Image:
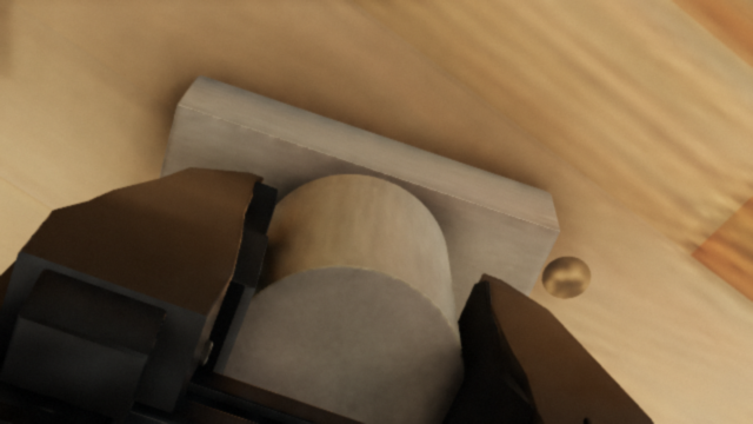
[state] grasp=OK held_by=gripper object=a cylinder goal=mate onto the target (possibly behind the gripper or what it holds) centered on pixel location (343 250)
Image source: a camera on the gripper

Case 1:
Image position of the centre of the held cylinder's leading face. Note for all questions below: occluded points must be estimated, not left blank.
(351, 264)
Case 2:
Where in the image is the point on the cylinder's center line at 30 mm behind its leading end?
(342, 374)
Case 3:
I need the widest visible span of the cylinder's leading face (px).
194 px
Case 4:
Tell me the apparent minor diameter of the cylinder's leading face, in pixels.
174 px
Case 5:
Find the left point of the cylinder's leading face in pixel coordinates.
(254, 248)
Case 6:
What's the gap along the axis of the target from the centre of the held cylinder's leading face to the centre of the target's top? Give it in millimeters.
4.0 mm
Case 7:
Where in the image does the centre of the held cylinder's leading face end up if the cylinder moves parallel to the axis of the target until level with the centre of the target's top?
(353, 251)
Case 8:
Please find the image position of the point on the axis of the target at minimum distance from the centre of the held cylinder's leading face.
(340, 263)
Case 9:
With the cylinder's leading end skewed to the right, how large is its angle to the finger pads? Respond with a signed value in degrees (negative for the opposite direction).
-0.1
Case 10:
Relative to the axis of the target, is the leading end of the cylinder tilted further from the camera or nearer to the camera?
Further
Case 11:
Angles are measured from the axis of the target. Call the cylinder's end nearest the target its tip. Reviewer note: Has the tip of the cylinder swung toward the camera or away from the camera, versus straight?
The tip has swung 3.4° away from the camera.
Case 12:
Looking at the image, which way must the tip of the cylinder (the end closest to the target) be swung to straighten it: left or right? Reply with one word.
right
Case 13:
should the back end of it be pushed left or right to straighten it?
left
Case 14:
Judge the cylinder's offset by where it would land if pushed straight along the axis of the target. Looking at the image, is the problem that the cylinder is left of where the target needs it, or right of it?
It's right of it.
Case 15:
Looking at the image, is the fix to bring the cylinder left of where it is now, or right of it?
The fix is to bring it left.
